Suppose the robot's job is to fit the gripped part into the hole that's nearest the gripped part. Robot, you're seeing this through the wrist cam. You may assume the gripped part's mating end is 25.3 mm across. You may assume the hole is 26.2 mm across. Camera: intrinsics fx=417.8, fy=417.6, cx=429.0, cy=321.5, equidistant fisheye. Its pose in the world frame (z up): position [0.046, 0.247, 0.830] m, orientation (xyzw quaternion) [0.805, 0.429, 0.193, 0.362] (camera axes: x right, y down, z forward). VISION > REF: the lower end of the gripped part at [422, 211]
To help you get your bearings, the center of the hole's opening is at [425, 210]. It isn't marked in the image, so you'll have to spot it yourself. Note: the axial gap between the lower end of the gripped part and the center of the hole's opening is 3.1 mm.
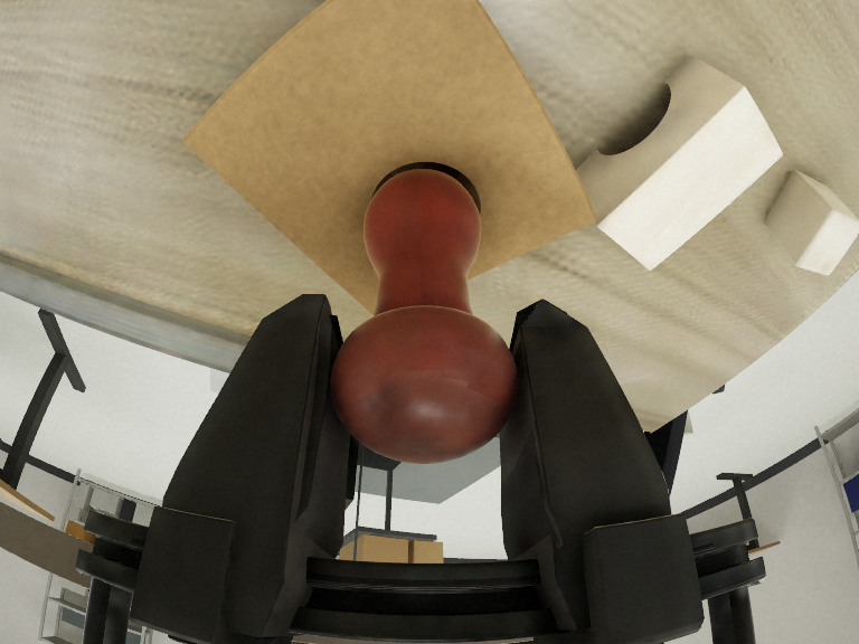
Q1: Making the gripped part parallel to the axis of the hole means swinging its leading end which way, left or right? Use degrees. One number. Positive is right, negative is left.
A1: 1
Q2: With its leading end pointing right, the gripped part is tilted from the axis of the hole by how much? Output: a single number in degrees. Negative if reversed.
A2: -1
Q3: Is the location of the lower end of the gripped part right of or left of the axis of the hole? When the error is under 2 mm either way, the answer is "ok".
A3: ok
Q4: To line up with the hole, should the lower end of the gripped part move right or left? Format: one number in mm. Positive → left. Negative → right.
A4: -0.8
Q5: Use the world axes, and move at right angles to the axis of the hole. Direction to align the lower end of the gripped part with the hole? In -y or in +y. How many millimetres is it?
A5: 0.3 mm -y
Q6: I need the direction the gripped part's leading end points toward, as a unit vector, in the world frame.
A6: [0.00, -0.02, -1.00]
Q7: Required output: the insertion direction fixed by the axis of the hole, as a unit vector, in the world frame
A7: [0.00, 0.00, -1.00]
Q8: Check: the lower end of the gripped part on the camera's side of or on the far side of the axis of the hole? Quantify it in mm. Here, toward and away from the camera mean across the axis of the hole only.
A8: 1.7 mm to the camera's side
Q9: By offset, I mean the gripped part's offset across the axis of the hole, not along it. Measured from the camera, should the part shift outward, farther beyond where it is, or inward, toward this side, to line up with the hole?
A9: Outward
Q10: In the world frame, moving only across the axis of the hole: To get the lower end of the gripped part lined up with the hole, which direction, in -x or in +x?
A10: +x
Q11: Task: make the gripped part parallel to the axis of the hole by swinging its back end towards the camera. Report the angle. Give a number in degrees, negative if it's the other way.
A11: -1
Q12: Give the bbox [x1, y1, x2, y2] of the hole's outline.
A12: [370, 162, 480, 253]
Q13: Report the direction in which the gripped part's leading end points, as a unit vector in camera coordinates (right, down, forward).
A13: [-0.02, -0.74, 0.67]
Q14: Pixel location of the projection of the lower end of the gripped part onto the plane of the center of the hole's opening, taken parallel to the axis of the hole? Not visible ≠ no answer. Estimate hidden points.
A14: [422, 204]
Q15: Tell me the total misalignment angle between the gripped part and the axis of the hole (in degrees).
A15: 1
